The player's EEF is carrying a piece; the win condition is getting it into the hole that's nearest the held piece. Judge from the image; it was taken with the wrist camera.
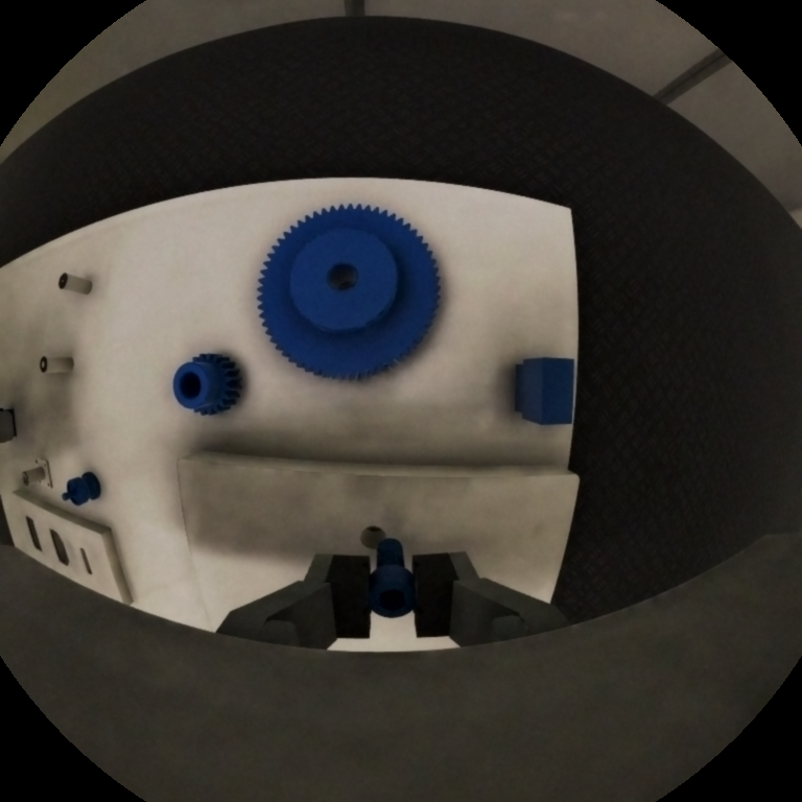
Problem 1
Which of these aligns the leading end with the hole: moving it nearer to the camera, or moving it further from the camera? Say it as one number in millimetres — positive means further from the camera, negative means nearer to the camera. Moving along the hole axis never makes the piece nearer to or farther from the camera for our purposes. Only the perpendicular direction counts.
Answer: 0.7
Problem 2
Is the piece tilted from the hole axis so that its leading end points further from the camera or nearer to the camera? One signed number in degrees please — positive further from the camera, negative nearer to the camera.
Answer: 1.0
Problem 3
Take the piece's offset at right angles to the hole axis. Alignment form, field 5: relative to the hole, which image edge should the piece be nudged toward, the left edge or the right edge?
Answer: Left edge
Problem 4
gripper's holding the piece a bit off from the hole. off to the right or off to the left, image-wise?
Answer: to the right
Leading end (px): (389, 548)
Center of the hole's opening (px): (373, 538)
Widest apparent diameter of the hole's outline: 26 px
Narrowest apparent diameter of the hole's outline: 22 px
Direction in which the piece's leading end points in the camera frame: [-0.05, -0.06, 1.00]
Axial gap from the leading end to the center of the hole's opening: 8.2 mm
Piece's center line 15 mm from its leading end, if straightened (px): (390, 574)
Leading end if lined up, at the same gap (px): (372, 549)
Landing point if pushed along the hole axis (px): (389, 536)
